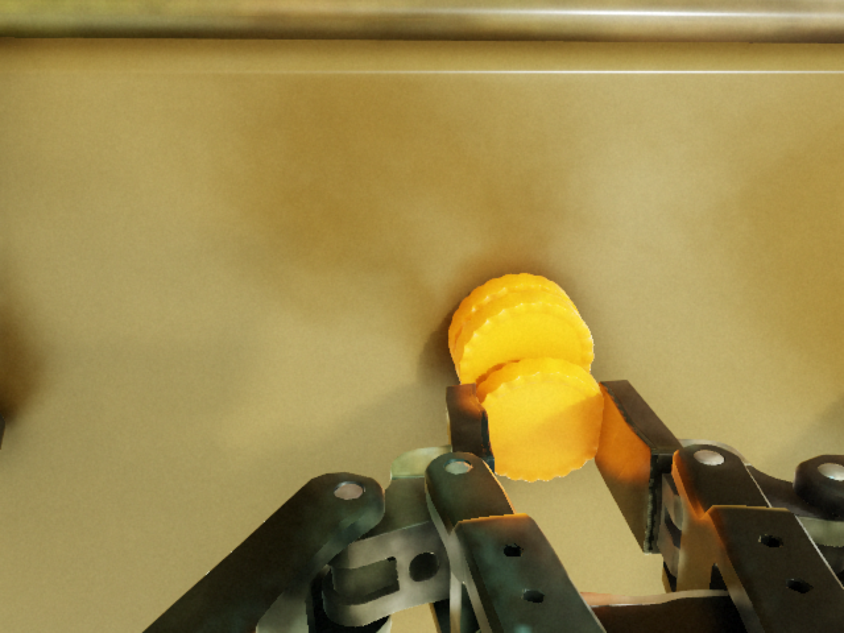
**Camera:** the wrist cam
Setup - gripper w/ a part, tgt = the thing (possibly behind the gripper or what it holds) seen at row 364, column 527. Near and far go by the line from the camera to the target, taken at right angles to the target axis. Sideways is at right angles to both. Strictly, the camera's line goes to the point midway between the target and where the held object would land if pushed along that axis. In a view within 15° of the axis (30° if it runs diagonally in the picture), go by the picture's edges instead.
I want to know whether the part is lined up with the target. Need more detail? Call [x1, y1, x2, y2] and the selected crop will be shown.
[370, 220, 670, 520]
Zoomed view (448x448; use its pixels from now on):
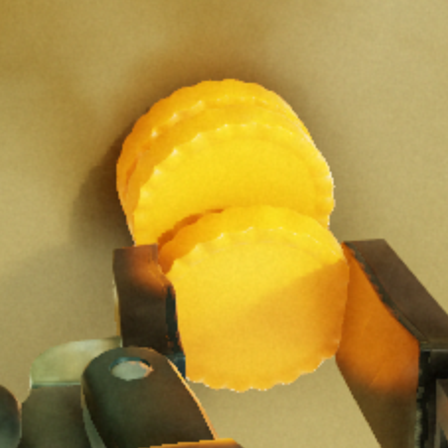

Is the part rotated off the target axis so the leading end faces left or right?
right

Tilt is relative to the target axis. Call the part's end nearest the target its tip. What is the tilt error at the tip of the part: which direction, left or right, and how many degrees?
Right, 7°

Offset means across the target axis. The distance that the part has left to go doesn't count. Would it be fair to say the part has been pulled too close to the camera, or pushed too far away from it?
pushed

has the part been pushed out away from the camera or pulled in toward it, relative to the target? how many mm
pushed out away from the camera, 11.4 mm

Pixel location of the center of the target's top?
(235, 215)

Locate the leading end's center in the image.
(246, 287)

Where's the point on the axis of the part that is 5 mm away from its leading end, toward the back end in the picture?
(251, 307)

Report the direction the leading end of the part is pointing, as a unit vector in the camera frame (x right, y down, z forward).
[-0.03, -0.51, 0.86]

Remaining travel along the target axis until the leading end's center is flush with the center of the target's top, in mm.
2.7 mm

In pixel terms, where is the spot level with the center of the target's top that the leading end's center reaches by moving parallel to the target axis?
(241, 277)

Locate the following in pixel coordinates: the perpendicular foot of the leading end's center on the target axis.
(240, 225)

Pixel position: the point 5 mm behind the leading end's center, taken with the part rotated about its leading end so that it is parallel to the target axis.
(255, 306)

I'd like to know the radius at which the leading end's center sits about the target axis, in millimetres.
11.9 mm
